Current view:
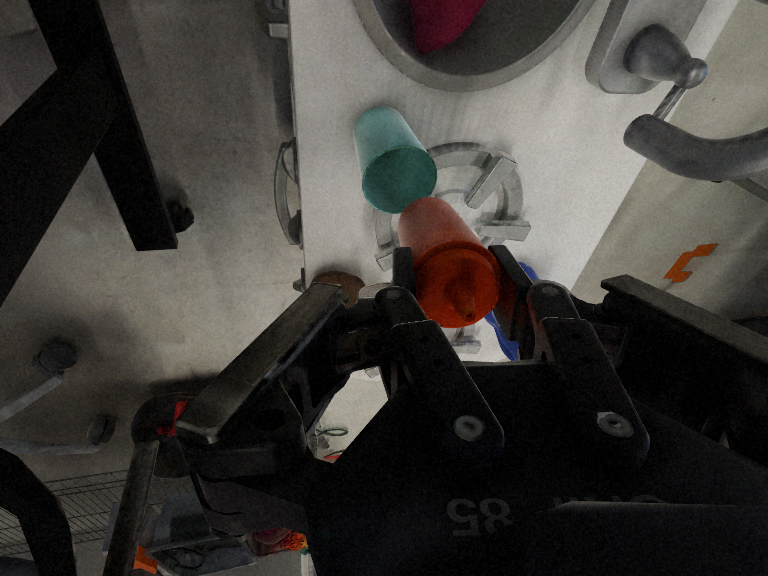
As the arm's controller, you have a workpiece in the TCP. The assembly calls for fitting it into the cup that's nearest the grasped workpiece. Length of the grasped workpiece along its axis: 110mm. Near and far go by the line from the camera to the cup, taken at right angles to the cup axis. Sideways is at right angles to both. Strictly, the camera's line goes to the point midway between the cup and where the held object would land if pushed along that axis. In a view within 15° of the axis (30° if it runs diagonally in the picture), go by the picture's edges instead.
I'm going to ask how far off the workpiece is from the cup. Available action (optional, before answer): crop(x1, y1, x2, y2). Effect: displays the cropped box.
crop(270, 120, 640, 490)
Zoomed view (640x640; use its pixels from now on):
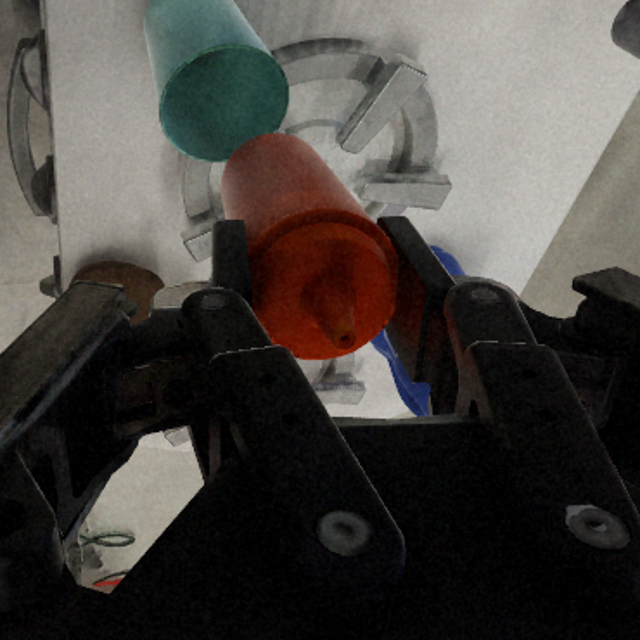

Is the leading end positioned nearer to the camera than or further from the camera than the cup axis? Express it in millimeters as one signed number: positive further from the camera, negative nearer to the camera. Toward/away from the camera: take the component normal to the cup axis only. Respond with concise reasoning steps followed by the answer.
Leading end at (273, 184), cup at (225, 107)
Gap along the axis ≈ 41.5 mm
Pushed straight in, it lands at (242, 114)
Its miss has a component of 13.5 px further from the camera
Scale that way ≈ 2.35 px/mm
Offset = 13.5 / 2.35 = 5.7 mm
Answer: 5.7

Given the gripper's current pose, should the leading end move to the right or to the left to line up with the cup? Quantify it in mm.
4.5 mm left

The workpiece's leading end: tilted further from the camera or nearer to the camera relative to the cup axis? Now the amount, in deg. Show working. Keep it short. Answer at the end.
If it were straight, the workpiece would be seen about 41° from end-on
It's seen about 17° from end-on
Its tail end leans 41 - 17 = 24° nearer to the camera, so its leading end points further from the camera
Answer: 24° further
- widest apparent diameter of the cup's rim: 128 px
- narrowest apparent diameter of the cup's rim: 107 px
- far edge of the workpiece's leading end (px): (292, 230)
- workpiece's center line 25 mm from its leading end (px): (283, 207)
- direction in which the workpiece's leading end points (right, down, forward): [-0.02, -0.40, 0.92]
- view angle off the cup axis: 34°
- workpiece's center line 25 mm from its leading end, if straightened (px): (295, 236)
